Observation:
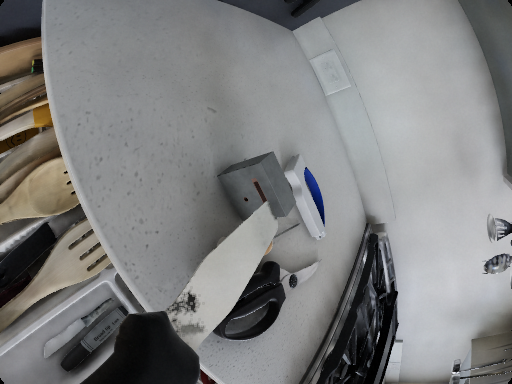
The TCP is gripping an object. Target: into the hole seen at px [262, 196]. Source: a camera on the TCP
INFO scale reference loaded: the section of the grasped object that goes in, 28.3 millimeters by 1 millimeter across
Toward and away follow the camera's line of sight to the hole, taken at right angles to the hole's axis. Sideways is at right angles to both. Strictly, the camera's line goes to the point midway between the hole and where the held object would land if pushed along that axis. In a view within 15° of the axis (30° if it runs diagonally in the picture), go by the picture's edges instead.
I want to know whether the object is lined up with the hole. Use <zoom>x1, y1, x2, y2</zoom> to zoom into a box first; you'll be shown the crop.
<zoom>170, 150, 350, 330</zoom>
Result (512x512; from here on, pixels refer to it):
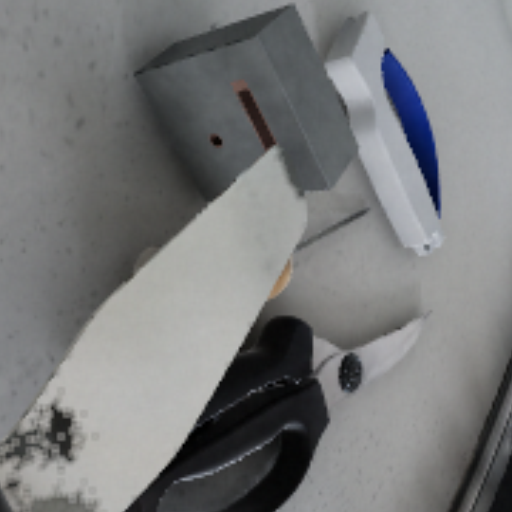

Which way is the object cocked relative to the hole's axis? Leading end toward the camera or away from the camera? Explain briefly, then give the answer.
If it were straight, the object would be seen about 46° from end-on
It's seen about 22° from end-on
Its tail end leans 46 - 22 = 24° toward the camera, so its leading end points away from the camera
Final answer: away

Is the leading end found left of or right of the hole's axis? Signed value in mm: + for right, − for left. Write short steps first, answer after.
Leading end at (296, 176), hole at (263, 132)
Gap along the axis ≈ 7.8 mm
Pushed straight in, it lands at (307, 162)
Its miss has a component of 52.8 px right
Scale that way ≈ 3.01 px/mm
Offset = 52.8 / 3.01 = 17.5 mm
Final answer: 17.5

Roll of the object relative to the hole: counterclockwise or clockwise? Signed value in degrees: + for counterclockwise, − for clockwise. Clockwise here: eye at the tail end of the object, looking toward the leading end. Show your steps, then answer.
Across its leading end, its midline runs from (288, 153) to (304, 197)
Matched to the hole, that would run from (289, 153) to (304, 197)
So it's rolled about 1° counterclockwise
Final answer: 1

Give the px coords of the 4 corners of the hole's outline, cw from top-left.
(236, 91), (248, 88), (289, 171), (277, 172)

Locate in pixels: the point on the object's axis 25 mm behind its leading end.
(277, 202)

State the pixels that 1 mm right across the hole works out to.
3.0

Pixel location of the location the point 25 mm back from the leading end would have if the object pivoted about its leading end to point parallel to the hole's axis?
(259, 224)

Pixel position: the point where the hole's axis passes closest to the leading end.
(252, 144)
